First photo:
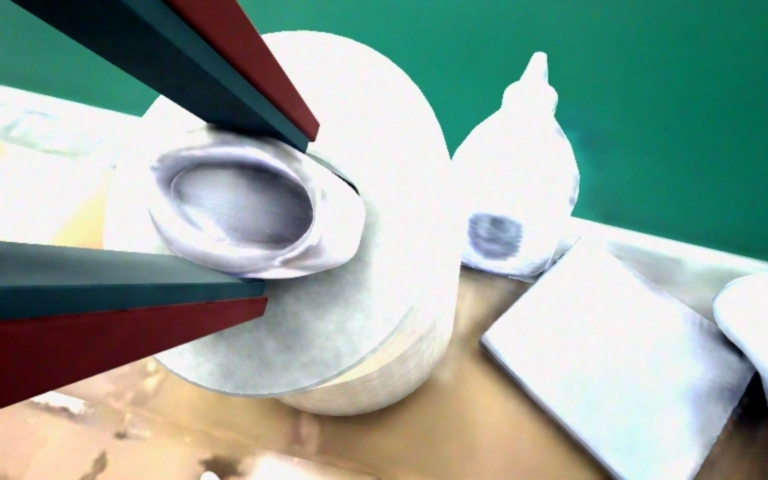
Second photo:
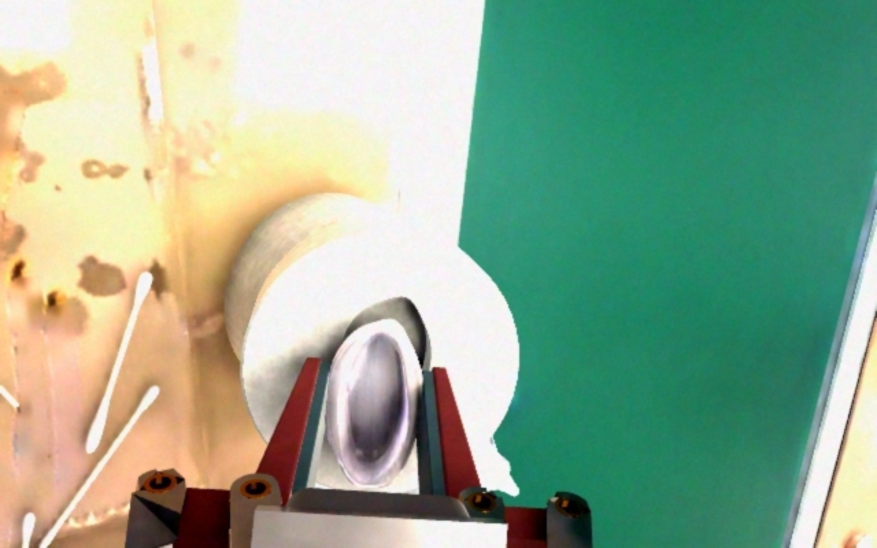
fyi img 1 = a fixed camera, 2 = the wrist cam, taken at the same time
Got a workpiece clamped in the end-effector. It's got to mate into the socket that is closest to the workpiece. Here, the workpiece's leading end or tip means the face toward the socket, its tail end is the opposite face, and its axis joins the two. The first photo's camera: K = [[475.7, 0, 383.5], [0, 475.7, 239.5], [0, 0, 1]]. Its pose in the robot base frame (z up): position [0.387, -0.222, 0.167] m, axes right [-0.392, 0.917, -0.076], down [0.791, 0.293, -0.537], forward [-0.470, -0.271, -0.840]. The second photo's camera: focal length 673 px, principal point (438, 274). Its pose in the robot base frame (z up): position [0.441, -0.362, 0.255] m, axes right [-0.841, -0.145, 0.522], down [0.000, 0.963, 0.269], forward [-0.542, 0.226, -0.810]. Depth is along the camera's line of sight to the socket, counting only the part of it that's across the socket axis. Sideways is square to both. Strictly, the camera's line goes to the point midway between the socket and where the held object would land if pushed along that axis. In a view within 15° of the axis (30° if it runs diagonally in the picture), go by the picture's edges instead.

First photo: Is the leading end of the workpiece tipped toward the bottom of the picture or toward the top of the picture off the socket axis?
Up
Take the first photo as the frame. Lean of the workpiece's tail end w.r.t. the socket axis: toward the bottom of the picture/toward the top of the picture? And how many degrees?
Down, 7°
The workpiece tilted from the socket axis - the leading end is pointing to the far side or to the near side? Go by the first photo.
Near side
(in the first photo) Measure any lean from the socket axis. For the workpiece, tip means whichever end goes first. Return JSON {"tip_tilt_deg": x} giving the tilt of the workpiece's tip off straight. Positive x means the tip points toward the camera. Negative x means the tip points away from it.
{"tip_tilt_deg": 5}
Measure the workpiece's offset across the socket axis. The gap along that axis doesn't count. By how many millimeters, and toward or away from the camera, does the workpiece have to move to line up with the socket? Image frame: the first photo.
6.4 mm away from the camera.
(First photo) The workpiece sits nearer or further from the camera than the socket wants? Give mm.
Nearer, 6.4 mm.
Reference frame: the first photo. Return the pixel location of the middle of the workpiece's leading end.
(268, 212)
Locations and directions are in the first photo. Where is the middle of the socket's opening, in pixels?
(261, 199)
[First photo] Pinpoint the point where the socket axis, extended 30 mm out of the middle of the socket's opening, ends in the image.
(177, 150)
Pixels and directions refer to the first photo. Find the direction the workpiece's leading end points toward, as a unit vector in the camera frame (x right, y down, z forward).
[0.37, 0.14, 0.92]
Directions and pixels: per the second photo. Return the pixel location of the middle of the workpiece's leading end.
(374, 391)
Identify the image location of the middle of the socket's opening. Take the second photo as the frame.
(384, 369)
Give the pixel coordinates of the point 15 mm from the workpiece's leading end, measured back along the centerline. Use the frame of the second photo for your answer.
(373, 406)
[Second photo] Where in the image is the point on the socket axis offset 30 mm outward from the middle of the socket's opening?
(394, 408)
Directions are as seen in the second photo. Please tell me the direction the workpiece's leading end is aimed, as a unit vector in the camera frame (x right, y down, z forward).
[-0.08, -0.11, 0.99]
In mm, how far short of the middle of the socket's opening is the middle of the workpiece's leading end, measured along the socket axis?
4.6 mm
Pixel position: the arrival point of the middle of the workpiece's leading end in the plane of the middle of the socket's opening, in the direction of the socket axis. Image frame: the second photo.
(373, 386)
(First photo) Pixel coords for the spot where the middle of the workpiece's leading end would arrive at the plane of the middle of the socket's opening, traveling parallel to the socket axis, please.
(277, 218)
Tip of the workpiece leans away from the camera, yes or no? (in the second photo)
Yes
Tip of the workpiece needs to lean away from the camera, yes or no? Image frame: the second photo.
No
